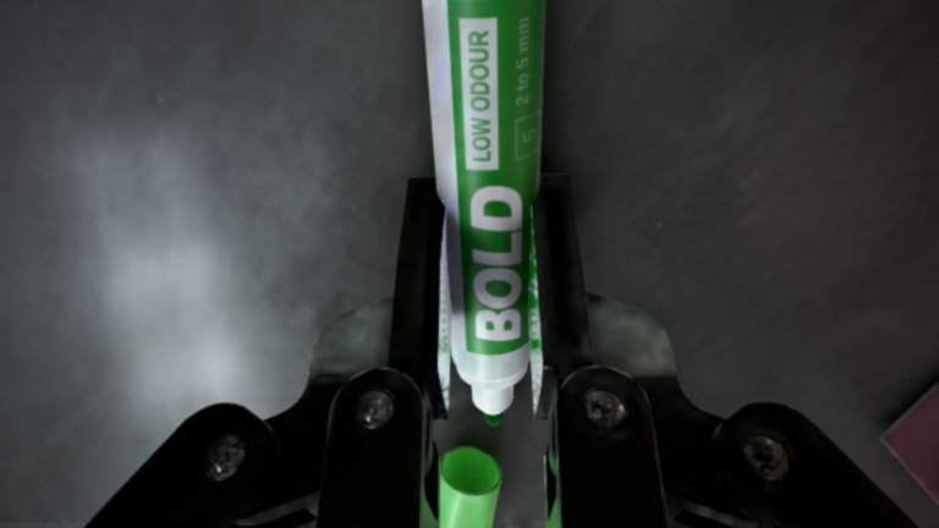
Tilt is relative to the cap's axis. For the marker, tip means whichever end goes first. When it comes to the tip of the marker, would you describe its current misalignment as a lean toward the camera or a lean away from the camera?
Away

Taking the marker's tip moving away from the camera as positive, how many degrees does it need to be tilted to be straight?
-9°

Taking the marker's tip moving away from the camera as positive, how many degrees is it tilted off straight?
9°

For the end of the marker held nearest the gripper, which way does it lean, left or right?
left

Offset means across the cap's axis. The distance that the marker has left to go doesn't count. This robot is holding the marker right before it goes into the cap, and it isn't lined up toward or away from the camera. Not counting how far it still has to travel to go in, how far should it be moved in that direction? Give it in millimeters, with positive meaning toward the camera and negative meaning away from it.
+3.6 mm

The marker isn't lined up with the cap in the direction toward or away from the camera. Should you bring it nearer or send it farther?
Nearer

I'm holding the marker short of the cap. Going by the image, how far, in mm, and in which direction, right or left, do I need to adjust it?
2.3 mm, left
